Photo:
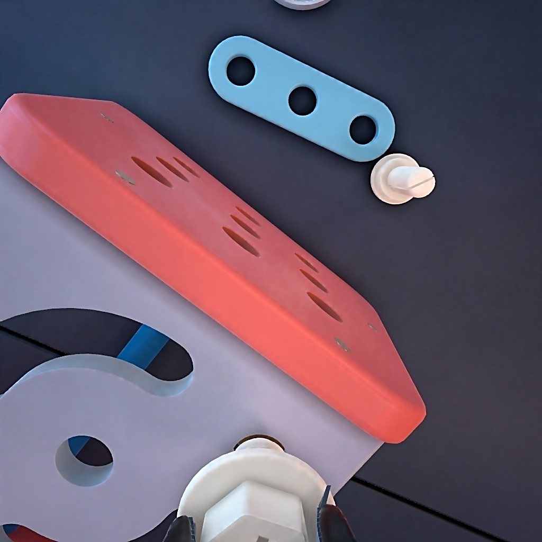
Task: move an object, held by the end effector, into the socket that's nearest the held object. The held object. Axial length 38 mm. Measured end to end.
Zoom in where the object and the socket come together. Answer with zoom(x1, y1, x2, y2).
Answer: zoom(150, 342, 350, 542)
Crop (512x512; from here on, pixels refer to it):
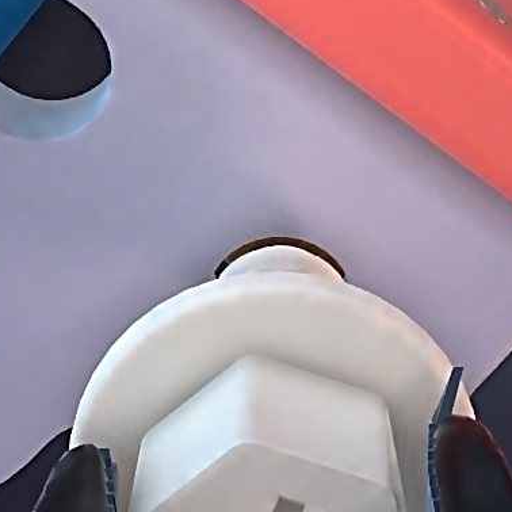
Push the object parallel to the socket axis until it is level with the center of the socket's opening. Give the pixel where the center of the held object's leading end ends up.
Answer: (277, 269)
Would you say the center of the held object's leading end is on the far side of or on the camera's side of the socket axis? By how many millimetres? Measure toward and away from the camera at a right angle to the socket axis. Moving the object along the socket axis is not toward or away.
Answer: 4 mm to the camera's side
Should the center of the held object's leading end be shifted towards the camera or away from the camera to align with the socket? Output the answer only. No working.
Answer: away
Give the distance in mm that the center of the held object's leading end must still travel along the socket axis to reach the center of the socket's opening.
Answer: 5 mm
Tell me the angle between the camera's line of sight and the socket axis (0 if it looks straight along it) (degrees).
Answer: 34
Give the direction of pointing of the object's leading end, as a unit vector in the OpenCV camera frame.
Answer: [-0.01, -0.15, 0.99]
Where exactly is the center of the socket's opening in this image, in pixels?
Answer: (279, 303)
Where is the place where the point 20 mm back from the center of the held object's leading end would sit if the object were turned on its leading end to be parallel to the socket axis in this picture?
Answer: (272, 439)
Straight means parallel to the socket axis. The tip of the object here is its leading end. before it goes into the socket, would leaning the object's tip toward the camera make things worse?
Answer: no
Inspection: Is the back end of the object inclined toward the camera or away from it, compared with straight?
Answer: The back end is inclined 4° toward the camera.
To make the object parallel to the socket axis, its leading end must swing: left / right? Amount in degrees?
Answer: 0°
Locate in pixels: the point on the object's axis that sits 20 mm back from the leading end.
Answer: (272, 424)
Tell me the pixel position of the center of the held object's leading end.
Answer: (276, 300)
